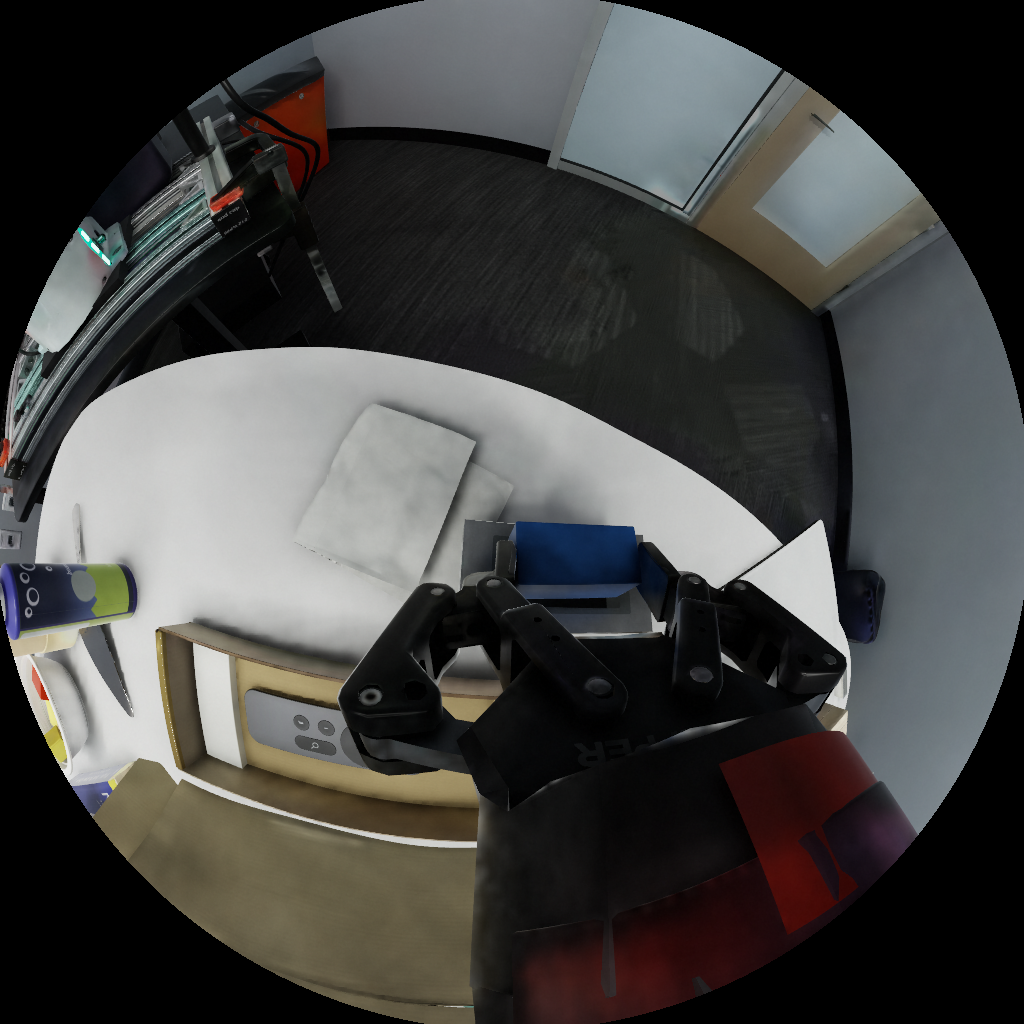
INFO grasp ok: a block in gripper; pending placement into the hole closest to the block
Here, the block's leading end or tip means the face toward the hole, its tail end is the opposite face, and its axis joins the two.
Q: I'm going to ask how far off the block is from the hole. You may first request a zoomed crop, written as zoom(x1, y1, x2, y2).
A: zoom(450, 450, 660, 660)
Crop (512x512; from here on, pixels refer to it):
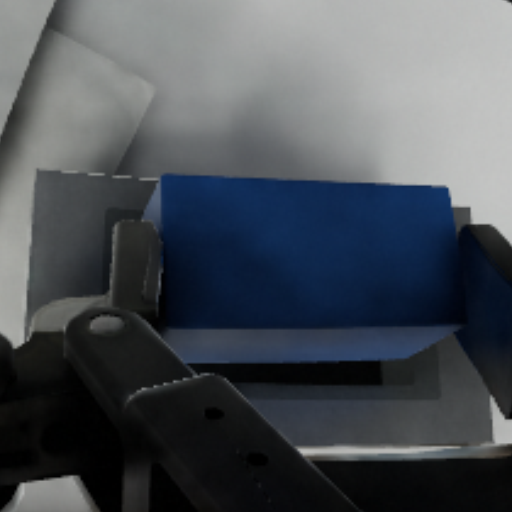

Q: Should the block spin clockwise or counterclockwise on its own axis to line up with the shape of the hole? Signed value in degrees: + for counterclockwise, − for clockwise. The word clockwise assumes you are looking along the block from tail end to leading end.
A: -2.8

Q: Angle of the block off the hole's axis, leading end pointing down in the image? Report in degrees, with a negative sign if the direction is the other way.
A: +0.4

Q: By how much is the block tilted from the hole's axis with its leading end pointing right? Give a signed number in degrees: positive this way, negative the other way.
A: 0.0

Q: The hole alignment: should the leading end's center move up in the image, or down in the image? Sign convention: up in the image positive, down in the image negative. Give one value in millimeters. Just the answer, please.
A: -1.6
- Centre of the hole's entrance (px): (278, 308)
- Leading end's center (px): (274, 296)
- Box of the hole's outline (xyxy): [129, 224, 415, 385]
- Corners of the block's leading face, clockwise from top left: (134, 228), (391, 236), (407, 359), (138, 363)
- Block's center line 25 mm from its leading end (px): (315, 258)
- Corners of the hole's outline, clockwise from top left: (133, 224), (404, 244), (415, 385), (129, 377)
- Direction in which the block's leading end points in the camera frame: [-0.18, 0.43, 0.88]
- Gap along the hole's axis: 2.8 mm
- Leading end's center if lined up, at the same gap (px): (282, 304)
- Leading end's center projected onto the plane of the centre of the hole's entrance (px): (270, 300)
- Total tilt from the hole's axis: 0.4 degrees
